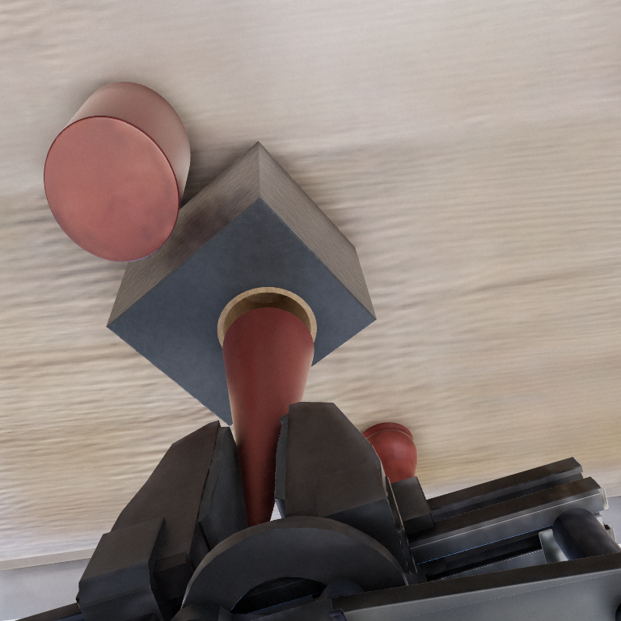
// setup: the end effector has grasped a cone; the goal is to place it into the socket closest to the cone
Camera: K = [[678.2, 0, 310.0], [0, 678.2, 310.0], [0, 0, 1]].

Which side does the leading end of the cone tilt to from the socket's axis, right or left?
right

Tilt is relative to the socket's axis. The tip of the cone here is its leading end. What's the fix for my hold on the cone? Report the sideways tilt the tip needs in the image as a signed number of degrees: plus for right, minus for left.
-2°

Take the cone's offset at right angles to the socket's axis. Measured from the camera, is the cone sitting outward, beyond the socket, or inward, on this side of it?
Inward

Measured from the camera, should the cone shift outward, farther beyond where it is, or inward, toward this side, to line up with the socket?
Outward
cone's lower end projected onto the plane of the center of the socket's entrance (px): (267, 321)
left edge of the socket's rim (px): (223, 332)
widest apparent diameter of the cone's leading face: 91 px
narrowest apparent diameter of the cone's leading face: 83 px
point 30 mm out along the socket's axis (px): (269, 393)
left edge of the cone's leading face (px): (222, 350)
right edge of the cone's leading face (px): (314, 348)
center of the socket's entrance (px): (267, 330)
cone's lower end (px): (268, 349)
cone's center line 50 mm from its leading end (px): (262, 448)

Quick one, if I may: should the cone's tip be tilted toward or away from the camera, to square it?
Toward

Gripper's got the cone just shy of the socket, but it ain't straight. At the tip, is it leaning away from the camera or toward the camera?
Away
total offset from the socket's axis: 3.0 mm
